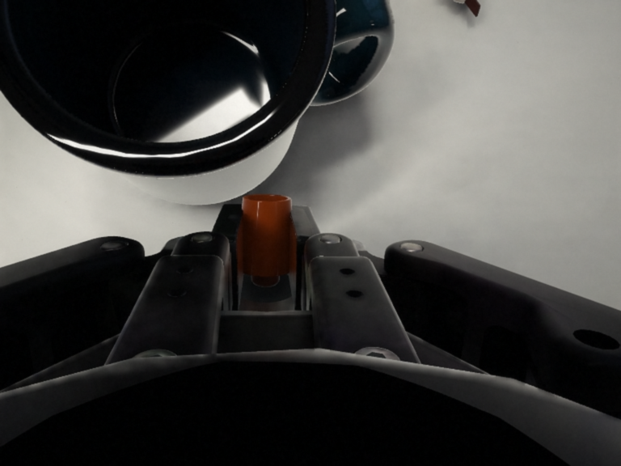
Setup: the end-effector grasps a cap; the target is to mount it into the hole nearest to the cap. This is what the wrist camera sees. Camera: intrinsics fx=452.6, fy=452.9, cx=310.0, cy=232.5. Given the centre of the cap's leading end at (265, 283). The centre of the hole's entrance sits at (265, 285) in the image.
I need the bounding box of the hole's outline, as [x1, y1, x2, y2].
[232, 270, 297, 302]
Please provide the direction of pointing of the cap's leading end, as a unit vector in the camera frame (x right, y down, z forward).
[-0.04, 0.97, 0.22]
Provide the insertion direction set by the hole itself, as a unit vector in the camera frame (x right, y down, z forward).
[-0.07, 0.92, 0.39]
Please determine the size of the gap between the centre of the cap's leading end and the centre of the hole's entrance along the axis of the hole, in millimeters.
1.6
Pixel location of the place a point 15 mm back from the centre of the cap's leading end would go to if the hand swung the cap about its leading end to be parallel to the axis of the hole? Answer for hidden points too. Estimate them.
(266, 241)
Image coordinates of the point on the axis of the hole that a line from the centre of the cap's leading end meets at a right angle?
(265, 281)
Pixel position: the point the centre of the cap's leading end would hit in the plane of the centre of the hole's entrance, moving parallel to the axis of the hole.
(265, 287)
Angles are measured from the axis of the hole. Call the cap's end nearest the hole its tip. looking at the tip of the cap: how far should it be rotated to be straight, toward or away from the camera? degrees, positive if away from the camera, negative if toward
+10°
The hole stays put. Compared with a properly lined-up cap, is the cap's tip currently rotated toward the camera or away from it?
The tip is rotated 10° toward the camera.
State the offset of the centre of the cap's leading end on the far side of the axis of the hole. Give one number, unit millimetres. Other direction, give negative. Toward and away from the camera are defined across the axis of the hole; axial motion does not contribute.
-1.5
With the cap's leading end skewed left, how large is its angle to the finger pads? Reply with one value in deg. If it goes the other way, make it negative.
1
